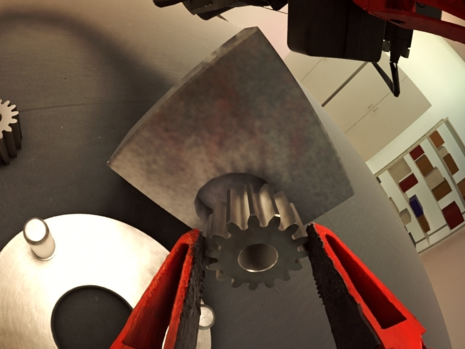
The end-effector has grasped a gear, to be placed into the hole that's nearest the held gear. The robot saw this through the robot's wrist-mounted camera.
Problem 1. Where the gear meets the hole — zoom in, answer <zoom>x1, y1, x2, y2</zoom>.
<zoom>160, 140, 340, 320</zoom>
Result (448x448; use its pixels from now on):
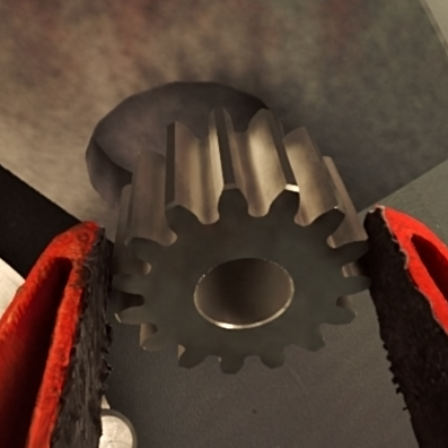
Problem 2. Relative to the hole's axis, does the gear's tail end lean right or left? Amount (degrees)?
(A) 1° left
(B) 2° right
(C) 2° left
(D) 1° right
C
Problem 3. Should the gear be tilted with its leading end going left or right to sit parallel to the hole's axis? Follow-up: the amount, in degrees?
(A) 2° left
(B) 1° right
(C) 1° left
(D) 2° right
A
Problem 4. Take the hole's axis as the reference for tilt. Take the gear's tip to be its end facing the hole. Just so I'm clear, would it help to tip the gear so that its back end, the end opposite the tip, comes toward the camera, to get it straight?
No
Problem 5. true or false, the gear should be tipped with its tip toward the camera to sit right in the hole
true
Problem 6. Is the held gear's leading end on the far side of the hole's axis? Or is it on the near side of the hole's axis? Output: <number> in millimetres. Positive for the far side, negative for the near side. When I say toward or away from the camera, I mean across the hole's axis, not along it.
0
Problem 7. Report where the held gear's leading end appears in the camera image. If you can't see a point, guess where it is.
(231, 203)
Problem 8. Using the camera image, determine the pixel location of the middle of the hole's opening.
(187, 163)
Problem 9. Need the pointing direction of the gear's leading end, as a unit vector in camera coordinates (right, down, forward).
[-0.01, -0.39, 0.92]
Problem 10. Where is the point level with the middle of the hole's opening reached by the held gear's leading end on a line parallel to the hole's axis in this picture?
(222, 157)
